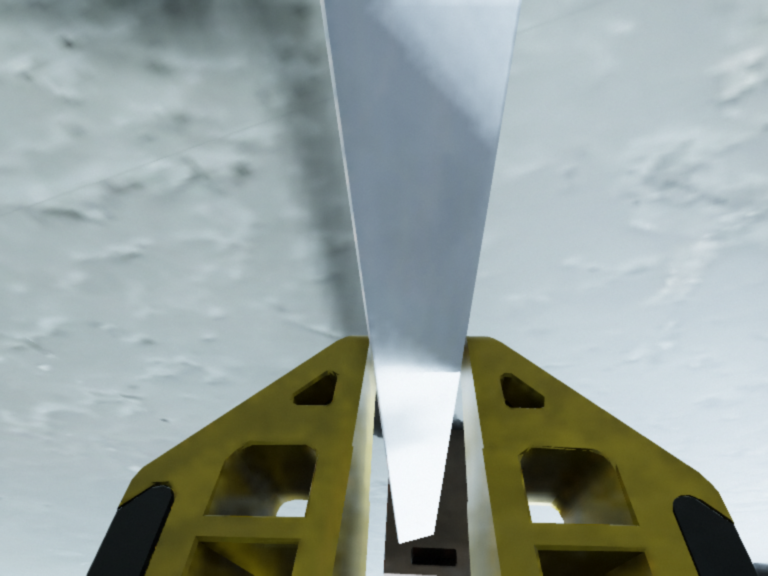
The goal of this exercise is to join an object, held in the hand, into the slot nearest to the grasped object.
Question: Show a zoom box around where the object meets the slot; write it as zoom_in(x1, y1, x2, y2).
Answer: zoom_in(350, 446, 480, 576)
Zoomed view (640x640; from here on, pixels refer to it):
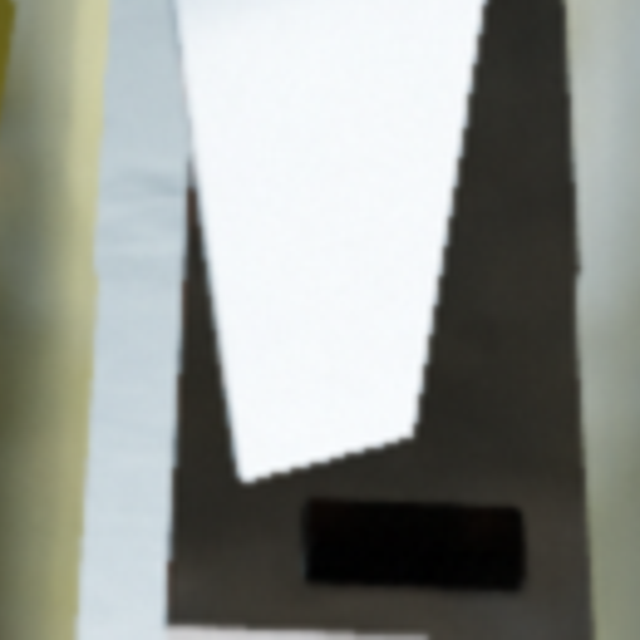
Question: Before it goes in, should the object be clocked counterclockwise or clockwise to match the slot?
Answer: clockwise
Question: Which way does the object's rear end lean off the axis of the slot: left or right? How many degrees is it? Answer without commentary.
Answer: 1 deg right
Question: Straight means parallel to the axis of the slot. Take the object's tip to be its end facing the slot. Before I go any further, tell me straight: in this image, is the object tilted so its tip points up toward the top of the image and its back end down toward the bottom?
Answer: Yes
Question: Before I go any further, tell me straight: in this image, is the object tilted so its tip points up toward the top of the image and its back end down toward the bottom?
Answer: Yes
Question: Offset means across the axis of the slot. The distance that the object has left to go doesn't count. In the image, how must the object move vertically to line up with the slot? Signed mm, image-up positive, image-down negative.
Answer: -0.7 mm
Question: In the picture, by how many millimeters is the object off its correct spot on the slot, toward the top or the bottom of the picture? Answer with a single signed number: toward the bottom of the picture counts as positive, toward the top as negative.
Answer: -0.7 mm
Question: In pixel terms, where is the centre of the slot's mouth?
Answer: [412, 544]
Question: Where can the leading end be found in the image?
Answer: [324, 446]
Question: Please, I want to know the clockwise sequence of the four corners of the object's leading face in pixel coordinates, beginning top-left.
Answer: [233, 457], [407, 410], [414, 435], [239, 482]
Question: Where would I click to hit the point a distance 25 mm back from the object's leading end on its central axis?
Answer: [325, 391]
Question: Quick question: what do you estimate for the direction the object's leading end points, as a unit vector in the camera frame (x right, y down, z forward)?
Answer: [0.04, 0.49, 0.87]
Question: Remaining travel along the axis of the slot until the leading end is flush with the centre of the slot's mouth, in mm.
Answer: Can't tell exactly from nearly end-on: about 16 to 47 mm. A side view would help.
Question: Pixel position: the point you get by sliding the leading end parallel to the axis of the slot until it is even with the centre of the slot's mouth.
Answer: [332, 537]
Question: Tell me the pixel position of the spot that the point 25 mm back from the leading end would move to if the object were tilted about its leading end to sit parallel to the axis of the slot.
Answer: [315, 348]
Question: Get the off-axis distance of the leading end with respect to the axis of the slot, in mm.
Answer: 6.8
